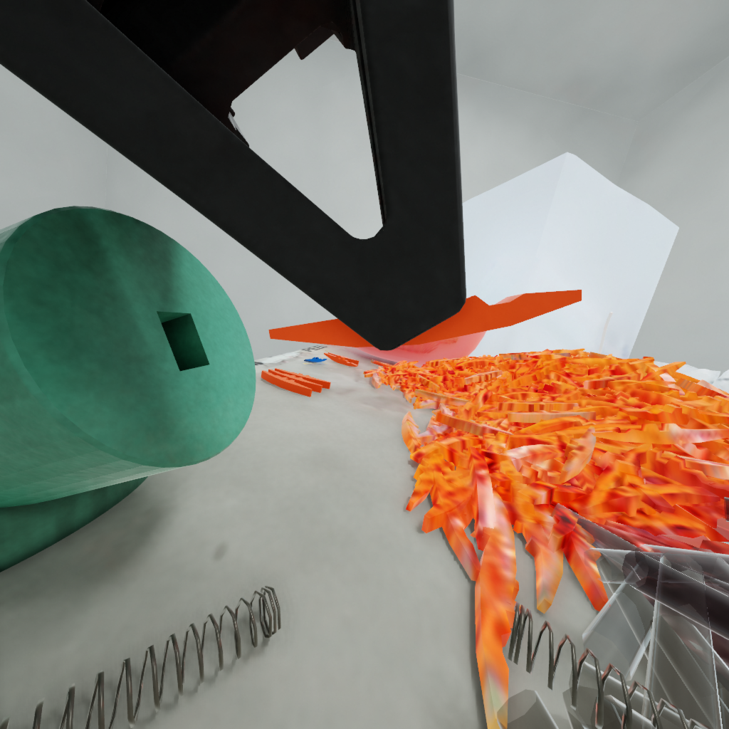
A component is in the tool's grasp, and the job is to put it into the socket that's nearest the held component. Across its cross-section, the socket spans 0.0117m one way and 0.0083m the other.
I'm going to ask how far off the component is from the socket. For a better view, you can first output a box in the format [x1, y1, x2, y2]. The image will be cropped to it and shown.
[20, 220, 380, 580]
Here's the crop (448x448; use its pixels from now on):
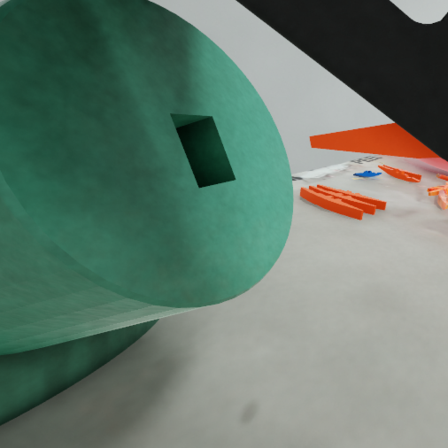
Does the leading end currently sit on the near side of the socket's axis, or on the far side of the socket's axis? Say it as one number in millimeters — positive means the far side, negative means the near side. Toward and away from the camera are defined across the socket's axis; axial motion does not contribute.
-5.8
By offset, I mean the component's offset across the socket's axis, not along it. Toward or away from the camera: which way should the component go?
Away from the camera
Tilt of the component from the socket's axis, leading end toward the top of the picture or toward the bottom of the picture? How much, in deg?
up, 8 degrees
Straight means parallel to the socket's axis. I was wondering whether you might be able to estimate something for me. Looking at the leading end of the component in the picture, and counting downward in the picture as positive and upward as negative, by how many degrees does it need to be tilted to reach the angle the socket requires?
+8°
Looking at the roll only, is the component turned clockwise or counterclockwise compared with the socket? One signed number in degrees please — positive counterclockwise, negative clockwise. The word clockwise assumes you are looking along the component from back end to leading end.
+1
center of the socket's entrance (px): (206, 149)
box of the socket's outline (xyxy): [169, 113, 236, 188]
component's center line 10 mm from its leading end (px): (387, 132)
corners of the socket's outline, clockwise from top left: (169, 113), (212, 116), (236, 179), (198, 188)
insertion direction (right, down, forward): [-0.96, 0.26, 0.11]
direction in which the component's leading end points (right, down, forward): [-0.99, 0.12, 0.10]
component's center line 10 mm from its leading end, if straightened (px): (385, 122)
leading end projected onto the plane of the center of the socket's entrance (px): (189, 181)
